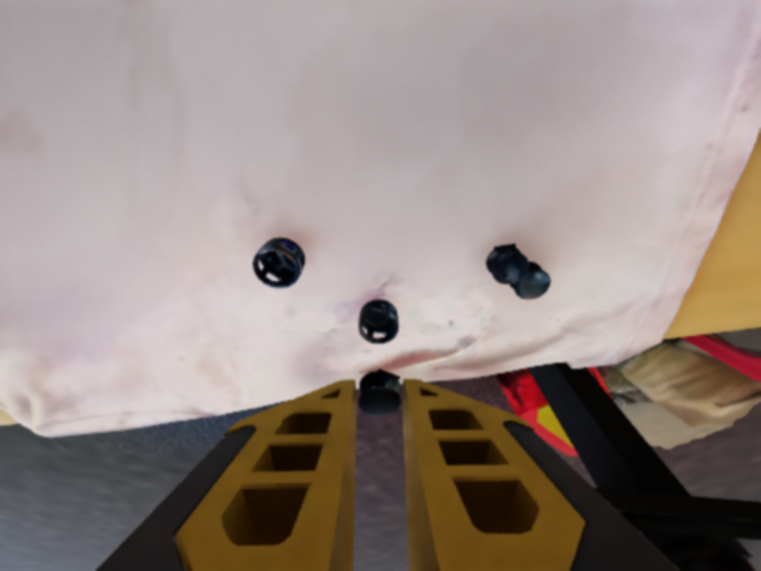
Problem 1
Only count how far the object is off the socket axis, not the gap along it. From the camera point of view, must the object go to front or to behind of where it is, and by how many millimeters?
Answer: To front, 1.7 mm

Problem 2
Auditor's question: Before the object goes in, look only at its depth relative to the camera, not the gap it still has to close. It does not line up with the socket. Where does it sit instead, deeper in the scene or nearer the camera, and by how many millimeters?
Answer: Deeper in the scene, 1.7 mm

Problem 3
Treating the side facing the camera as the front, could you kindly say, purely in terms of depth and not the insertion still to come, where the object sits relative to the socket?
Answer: Behind it
